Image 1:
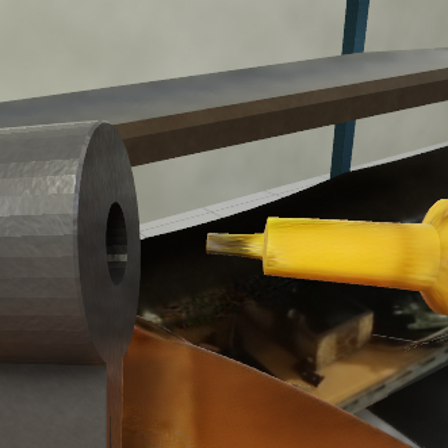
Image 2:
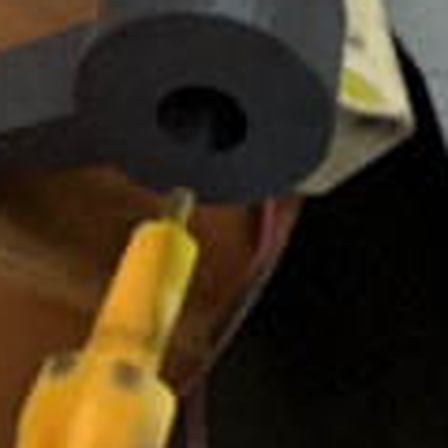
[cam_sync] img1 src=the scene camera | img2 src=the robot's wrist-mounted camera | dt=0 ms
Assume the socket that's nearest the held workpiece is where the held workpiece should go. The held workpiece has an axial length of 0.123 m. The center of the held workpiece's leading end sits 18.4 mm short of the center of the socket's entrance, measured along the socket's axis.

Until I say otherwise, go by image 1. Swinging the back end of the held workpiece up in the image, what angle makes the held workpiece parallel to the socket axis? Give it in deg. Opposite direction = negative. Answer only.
5
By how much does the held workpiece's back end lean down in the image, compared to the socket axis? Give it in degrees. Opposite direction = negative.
5
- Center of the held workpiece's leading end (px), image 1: (207,243)
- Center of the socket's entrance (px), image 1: (117,244)
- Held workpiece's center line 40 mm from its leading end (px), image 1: (437,256)
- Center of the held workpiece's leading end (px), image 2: (183,195)
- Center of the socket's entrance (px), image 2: (201,121)
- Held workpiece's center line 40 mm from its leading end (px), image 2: (113,389)
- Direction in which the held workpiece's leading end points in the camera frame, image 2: [0.27, -0.82, 0.51]
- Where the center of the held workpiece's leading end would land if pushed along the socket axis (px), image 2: (200,120)
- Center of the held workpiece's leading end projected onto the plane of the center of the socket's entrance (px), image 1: (117,245)
